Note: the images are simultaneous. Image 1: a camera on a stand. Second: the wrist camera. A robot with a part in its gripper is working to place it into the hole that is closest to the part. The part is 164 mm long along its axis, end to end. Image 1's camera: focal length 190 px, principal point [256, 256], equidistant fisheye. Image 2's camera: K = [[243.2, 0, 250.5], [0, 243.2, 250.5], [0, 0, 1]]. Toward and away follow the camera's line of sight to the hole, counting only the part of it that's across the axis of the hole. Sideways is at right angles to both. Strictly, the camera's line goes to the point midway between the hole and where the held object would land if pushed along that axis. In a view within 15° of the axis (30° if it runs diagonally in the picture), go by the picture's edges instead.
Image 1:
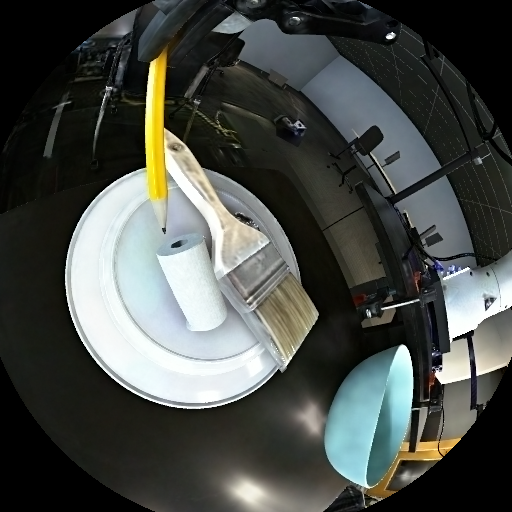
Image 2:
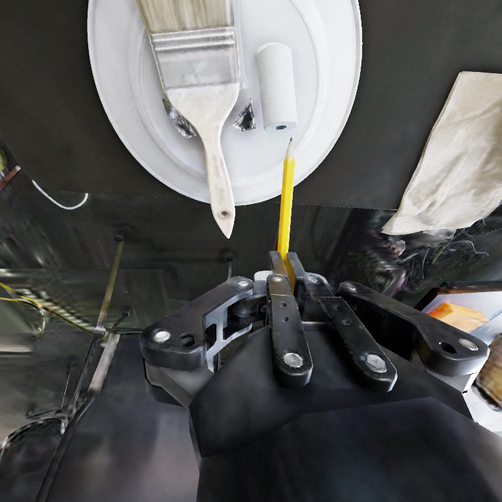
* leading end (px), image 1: [164, 234]
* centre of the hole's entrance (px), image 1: [179, 243]
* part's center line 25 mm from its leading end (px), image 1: [156, 168]
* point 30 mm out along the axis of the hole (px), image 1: [158, 173]
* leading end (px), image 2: [291, 137]
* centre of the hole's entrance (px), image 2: [280, 127]
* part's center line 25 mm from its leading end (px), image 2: [288, 177]
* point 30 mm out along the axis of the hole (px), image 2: [284, 175]
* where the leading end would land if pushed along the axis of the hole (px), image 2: [290, 125]
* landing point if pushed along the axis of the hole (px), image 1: [170, 251]

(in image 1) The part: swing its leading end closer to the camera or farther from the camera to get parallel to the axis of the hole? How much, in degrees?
4.8° farther

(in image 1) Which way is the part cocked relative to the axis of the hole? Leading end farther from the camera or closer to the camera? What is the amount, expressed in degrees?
4.8° closer

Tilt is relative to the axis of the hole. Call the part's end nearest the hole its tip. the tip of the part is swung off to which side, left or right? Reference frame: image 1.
left

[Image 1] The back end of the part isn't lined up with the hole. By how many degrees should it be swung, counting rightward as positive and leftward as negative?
-8.6°

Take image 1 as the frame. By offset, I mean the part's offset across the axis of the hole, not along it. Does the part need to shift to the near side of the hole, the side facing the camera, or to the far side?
far

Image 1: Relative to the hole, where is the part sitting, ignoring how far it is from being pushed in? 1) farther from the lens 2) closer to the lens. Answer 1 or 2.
2
